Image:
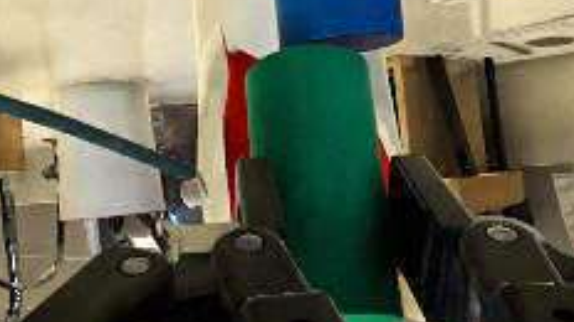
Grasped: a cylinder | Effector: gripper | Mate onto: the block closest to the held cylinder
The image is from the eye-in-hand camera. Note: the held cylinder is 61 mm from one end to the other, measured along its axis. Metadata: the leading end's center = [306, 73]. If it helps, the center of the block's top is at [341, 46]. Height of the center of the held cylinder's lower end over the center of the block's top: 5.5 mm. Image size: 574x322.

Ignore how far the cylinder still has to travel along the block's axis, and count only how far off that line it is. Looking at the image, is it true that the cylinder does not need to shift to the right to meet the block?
No

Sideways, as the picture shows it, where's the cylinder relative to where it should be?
Too far left

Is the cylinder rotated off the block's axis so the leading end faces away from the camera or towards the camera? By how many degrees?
20° away

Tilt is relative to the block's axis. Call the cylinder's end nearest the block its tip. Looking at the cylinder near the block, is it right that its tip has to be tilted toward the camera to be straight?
Yes
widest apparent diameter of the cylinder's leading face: 124 px
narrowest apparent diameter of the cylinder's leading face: 56 px
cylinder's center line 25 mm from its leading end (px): [316, 170]
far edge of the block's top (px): [340, 56]
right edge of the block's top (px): [404, 39]
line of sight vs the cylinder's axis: 63°
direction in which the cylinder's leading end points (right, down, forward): [-0.05, -0.93, 0.35]
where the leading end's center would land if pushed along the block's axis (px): [304, 50]
